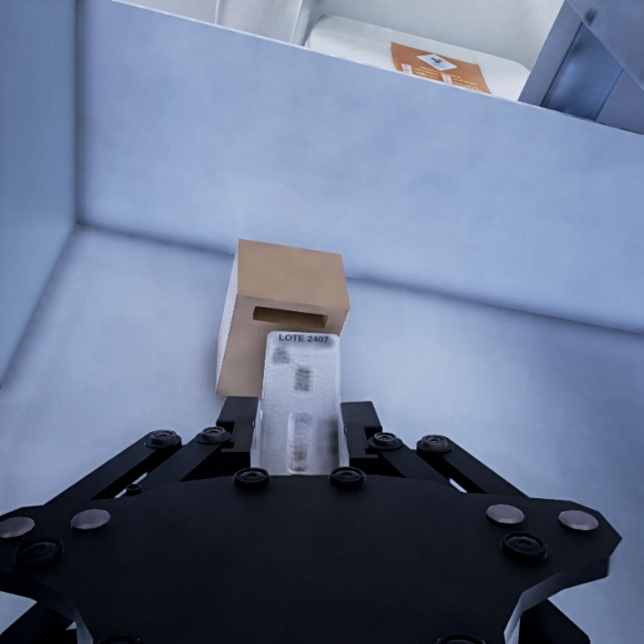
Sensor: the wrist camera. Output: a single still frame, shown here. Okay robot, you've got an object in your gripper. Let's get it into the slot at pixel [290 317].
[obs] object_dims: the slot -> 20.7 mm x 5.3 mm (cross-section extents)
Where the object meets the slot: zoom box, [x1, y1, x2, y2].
[190, 250, 430, 490]
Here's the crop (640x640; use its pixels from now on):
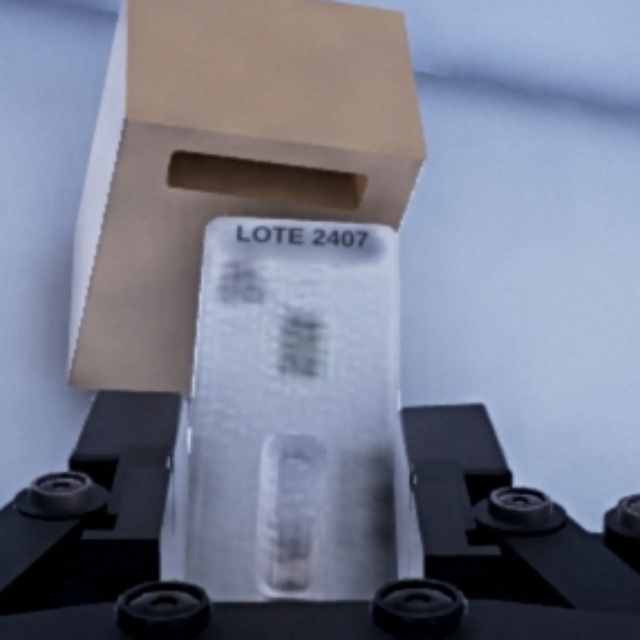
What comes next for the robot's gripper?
Tilt the object's rear end 6° right and 8° towards the camera, pivoting on its leading end. Turn it 10° clockwise, as seen from its rear end. Move the object 3.2 mm left and 5.9 mm towards the camera. Then slide it straight in.
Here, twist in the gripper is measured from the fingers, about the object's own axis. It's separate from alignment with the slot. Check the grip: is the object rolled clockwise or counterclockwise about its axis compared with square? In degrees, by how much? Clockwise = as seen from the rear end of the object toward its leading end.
Clockwise, 1°
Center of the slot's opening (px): (267, 180)
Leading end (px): (302, 231)
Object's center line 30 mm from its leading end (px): (292, 485)
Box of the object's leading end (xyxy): [207, 213, 398, 249]
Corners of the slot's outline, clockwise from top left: (172, 149), (370, 175), (357, 211), (163, 186)
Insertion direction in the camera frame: [-0.08, -0.69, 0.72]
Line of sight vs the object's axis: 53°
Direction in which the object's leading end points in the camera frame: [0.01, -0.79, 0.62]
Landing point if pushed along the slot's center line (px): (301, 219)
